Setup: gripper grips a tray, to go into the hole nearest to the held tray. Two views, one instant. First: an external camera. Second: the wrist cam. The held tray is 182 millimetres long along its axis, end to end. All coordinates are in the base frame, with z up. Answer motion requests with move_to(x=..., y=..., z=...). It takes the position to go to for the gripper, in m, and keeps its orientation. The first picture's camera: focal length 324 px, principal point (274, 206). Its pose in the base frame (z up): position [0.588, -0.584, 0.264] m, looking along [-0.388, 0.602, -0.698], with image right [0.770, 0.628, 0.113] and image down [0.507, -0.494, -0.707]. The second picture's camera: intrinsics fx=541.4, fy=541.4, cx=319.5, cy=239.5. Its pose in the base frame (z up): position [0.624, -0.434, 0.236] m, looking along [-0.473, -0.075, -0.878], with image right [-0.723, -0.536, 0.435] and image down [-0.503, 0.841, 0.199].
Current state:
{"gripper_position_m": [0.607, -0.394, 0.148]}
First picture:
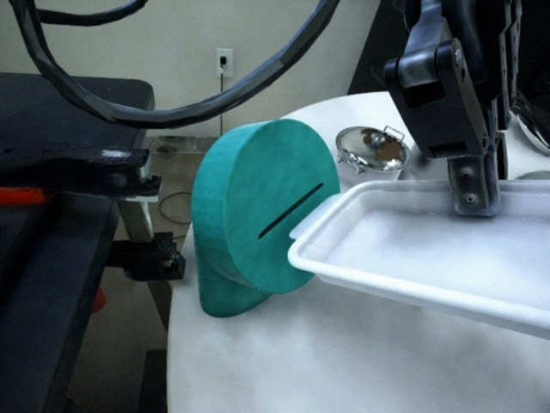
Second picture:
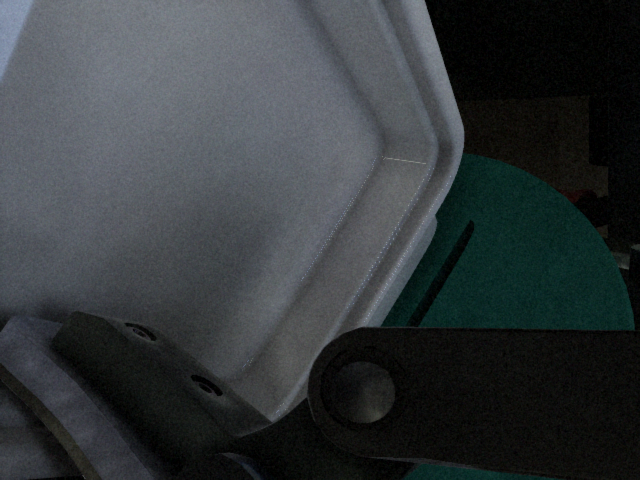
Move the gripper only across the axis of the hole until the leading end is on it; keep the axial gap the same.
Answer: move_to(x=0.604, y=-0.394, z=0.152)
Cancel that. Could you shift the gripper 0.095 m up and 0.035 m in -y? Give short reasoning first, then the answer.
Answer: Now at [0.607, -0.394, 0.148]
Move by [0.000, -0.035, 0.095]
x: 0.607 + 0.000 = 0.607
y: -0.394 - 0.035 = -0.429
z: 0.148 + 0.095 = 0.243
Answer: move_to(x=0.607, y=-0.429, z=0.243)
